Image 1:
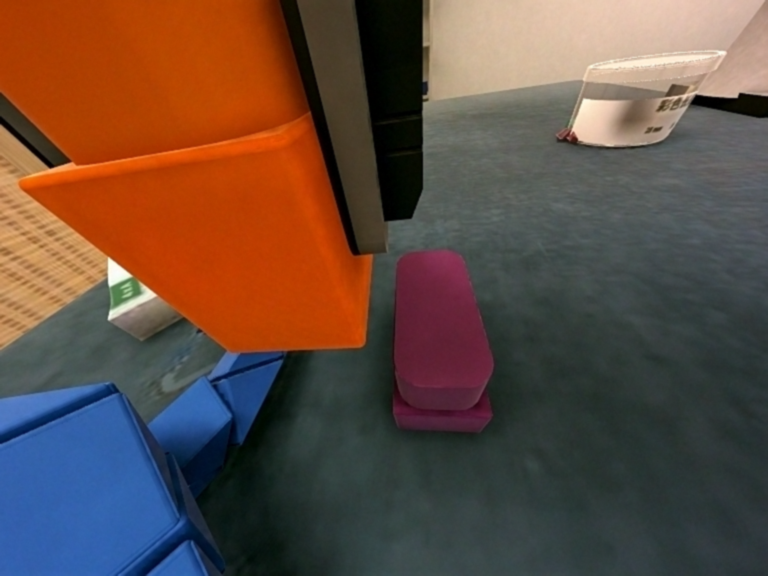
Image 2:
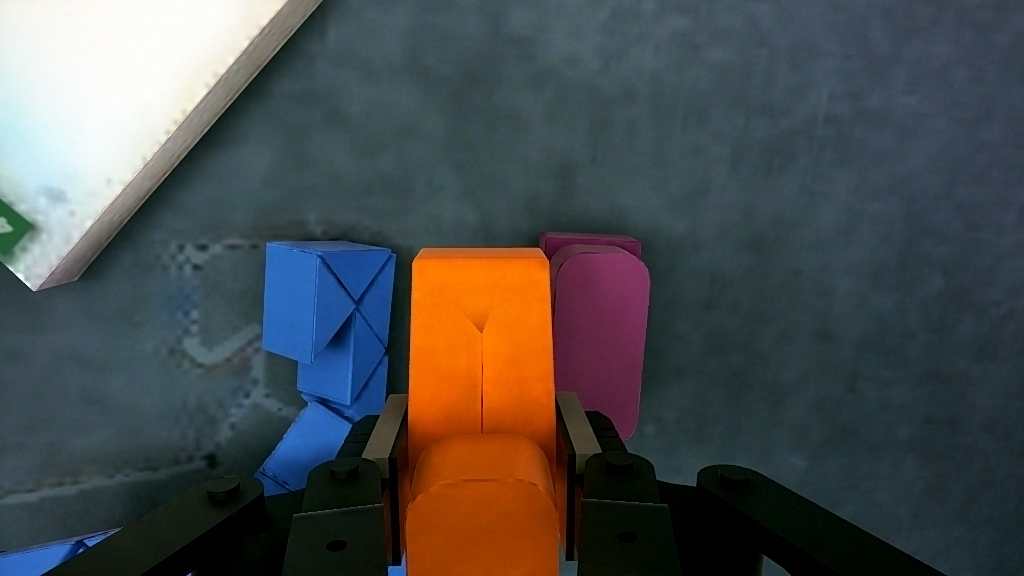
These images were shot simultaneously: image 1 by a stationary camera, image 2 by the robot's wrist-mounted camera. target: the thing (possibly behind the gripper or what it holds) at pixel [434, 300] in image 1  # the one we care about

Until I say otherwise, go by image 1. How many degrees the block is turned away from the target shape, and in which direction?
3.1° counterclockwise
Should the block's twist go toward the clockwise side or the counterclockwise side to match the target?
clockwise
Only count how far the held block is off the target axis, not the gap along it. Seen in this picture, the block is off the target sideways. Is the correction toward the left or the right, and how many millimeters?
Toward the right, 34 mm
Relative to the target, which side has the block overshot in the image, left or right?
Left
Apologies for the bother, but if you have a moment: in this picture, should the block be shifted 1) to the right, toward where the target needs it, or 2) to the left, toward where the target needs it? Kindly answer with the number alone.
1
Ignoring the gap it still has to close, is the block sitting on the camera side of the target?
No
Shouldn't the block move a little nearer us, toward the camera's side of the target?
Yes
